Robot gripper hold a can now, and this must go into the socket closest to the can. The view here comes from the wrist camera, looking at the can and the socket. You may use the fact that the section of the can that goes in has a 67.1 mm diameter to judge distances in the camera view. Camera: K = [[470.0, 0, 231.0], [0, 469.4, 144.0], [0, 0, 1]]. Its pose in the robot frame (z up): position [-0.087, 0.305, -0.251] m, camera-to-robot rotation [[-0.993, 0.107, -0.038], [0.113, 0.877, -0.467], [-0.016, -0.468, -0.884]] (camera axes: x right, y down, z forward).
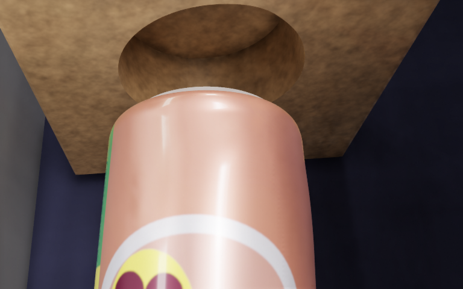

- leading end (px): (207, 122)
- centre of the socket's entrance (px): (213, 71)
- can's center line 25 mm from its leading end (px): (207, 189)
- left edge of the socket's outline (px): (119, 81)
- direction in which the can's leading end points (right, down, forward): [-0.01, -0.92, 0.39]
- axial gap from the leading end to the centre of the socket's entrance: 22.5 mm
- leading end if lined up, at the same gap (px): (219, 122)
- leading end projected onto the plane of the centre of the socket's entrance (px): (202, 71)
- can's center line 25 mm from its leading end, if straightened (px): (214, 186)

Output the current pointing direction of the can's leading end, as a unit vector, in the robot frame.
[-0.10, -0.99, 0.09]

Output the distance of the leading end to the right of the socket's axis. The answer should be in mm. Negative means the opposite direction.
-4.0

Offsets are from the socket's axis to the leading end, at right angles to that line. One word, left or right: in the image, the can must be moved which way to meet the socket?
right

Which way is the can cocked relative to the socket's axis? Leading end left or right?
right

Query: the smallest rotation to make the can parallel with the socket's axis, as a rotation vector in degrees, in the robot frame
[5, 0, 6]

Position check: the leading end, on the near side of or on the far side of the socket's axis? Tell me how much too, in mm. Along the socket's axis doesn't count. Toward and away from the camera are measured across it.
near side, 1.0 mm

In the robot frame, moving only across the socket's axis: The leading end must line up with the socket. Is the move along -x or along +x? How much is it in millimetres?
-x, 4.0 mm

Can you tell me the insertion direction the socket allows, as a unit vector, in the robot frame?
[0.00, -1.00, 0.00]
